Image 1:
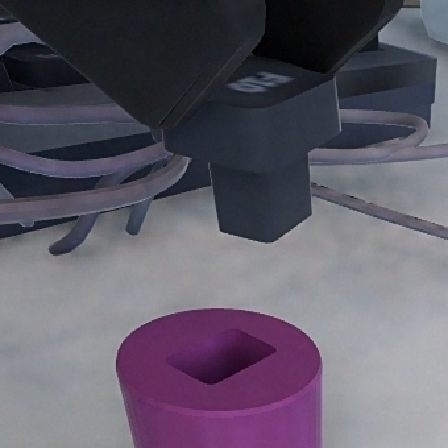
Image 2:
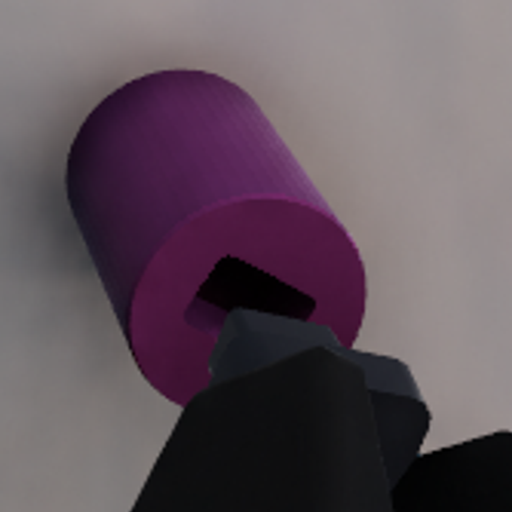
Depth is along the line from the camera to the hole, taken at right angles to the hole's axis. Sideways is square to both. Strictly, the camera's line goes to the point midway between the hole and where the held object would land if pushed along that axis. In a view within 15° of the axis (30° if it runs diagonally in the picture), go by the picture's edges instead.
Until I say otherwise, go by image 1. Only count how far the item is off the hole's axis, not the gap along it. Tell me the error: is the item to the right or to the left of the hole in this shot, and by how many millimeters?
To the right, 5.3 millimeters
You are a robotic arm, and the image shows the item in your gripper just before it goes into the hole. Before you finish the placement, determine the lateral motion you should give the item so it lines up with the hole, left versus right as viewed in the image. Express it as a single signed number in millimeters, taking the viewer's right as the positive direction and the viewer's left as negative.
-5.3 mm
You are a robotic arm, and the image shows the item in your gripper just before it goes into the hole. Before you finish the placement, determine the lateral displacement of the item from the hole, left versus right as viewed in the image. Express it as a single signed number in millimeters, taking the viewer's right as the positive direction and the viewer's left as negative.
+5.3 mm
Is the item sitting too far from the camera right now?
Yes
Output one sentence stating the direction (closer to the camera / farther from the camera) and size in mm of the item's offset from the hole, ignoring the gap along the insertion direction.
The item is 1.4 mm farther from the camera.
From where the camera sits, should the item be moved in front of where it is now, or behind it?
in front
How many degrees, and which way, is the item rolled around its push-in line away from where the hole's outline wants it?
13° counterclockwise.
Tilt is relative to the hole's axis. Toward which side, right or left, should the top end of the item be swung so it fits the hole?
right
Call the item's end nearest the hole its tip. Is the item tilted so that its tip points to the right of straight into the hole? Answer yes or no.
yes
